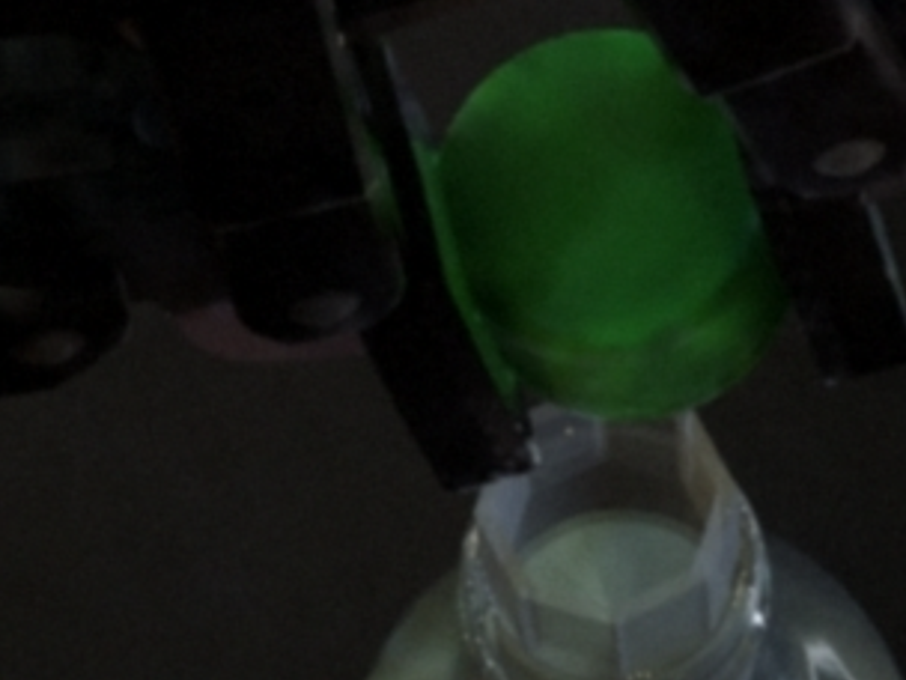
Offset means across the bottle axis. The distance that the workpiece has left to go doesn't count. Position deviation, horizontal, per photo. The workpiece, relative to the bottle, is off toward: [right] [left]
Right

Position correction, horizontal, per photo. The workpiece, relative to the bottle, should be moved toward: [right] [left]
Left

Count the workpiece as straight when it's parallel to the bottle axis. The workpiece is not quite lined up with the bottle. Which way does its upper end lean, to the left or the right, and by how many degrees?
To the left, 7.5°

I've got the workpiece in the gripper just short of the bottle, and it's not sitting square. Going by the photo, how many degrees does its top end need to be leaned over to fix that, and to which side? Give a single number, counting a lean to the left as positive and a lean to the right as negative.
-7.5°

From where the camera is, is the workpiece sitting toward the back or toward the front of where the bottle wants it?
back

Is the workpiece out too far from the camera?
Yes
